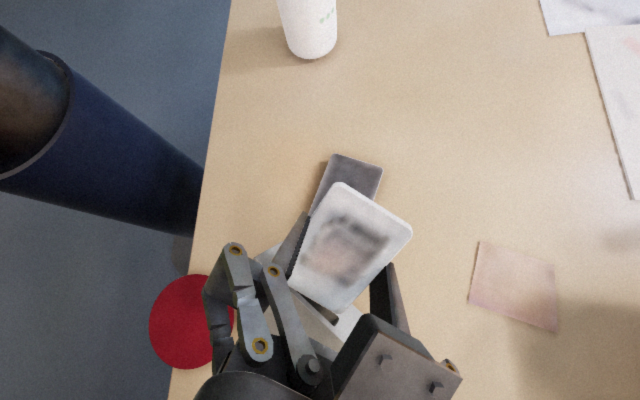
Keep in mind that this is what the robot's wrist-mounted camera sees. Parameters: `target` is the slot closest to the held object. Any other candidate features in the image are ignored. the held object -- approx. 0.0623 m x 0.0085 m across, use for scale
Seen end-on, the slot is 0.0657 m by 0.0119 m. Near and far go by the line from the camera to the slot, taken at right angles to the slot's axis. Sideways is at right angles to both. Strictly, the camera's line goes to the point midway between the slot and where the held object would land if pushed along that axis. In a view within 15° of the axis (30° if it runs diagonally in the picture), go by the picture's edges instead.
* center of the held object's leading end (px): (307, 293)
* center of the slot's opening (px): (307, 294)
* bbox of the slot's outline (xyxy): [274, 264, 340, 327]
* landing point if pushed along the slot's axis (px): (301, 300)
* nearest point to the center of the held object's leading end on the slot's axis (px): (312, 287)

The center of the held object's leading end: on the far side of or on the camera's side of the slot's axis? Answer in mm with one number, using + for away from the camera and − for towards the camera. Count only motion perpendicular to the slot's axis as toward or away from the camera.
-9.6

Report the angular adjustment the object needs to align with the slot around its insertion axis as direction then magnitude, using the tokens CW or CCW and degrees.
CW 19

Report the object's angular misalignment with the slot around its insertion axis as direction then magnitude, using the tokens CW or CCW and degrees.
CCW 19

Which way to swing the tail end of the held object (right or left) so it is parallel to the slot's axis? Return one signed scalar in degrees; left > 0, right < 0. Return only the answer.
+1
